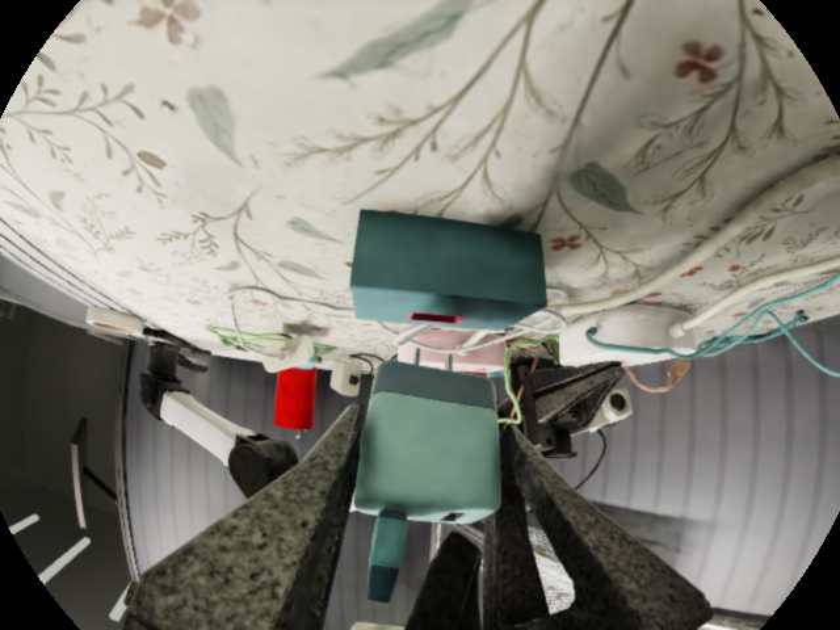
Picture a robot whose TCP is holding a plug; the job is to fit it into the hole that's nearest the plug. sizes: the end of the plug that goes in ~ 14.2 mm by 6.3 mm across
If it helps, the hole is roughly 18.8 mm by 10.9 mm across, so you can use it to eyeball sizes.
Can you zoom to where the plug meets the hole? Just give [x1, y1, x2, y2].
[310, 280, 500, 470]
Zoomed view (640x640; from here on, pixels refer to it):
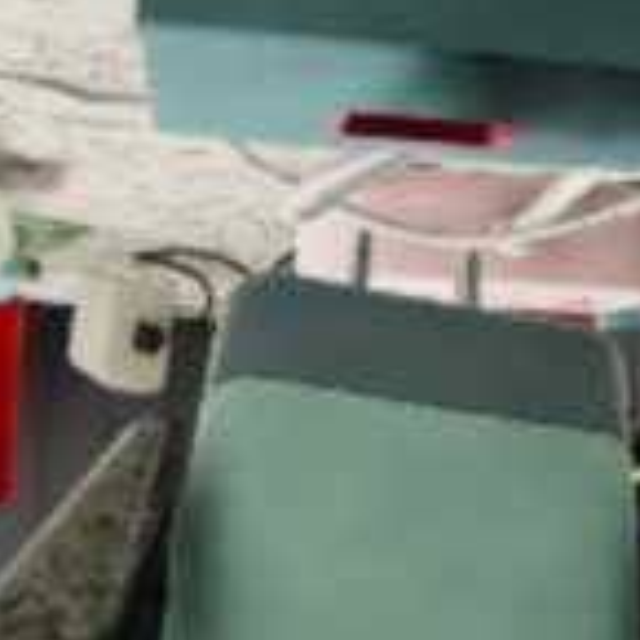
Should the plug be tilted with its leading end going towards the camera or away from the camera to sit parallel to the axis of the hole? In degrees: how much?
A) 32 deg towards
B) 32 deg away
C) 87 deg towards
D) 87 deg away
A
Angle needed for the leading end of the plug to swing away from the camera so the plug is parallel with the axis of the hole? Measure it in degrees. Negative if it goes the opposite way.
-32
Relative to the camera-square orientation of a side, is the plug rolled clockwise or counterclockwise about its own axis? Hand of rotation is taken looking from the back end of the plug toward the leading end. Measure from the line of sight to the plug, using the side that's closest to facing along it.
Clockwise
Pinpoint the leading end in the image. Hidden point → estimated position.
[414, 250]
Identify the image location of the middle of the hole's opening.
[422, 130]
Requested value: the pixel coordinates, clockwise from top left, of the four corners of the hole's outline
[350, 111], [512, 126], [488, 147], [338, 134]
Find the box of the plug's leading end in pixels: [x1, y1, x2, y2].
[349, 222, 480, 277]
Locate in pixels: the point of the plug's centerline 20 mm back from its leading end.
[407, 395]
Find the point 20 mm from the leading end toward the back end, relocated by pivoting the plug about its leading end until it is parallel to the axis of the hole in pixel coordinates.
[406, 422]
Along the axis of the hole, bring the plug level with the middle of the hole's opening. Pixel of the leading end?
[419, 132]
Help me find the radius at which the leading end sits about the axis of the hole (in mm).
1.2 mm
